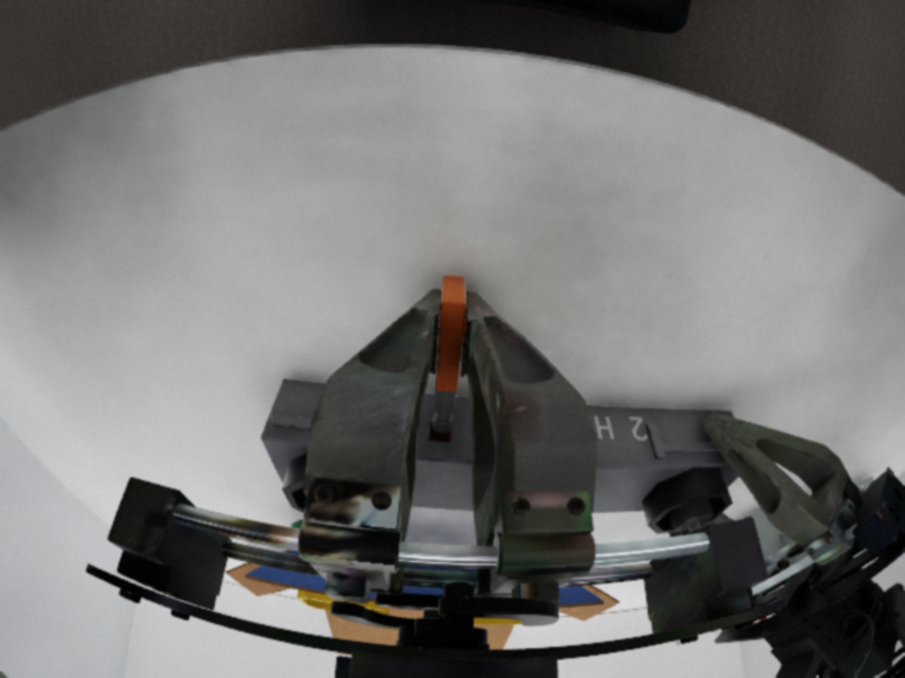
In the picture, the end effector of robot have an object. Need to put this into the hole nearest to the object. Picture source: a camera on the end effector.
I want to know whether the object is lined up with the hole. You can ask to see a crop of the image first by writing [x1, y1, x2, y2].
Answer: [390, 350, 540, 500]
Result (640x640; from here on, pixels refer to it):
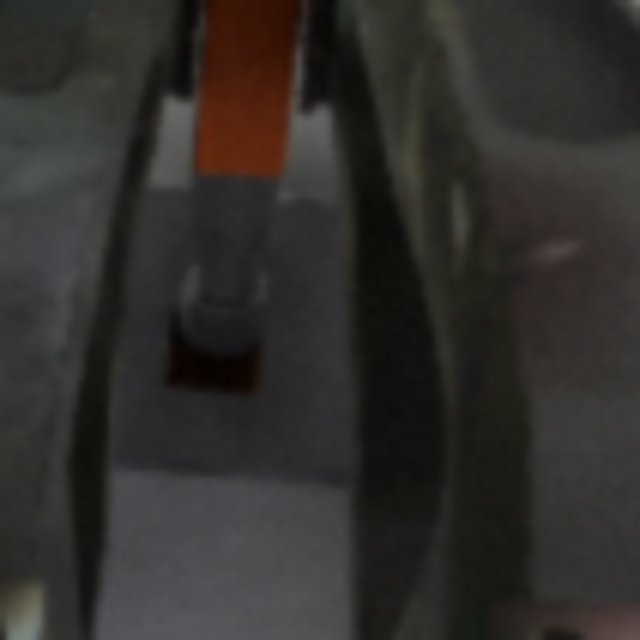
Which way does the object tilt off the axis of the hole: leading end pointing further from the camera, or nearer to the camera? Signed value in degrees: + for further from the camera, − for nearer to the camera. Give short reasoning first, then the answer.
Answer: If it were straight, the object would be seen about 36° from end-on
It's seen about 44° from end-on
Its back end leans 44 - 36 = 8° further from the camera, so its leading end points nearer to the camera
Final answer: -8
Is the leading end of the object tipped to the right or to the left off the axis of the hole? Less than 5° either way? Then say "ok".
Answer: ok
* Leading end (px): x=221, y=330
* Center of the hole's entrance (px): x=215, y=352
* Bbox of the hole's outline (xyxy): [164, 310, 264, 394]
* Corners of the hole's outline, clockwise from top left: x=171, y=310, x=264, y=318, x=261, y=394, x=164, y=387
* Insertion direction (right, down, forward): [-0.09, 0.74, 0.66]
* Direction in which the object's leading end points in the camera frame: [-0.07, 0.83, 0.55]
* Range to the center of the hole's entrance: 17.8 cm
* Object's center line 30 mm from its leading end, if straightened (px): x=245, y=127
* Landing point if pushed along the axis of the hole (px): x=220, y=338
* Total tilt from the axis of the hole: 8°
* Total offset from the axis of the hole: 1.8 mm
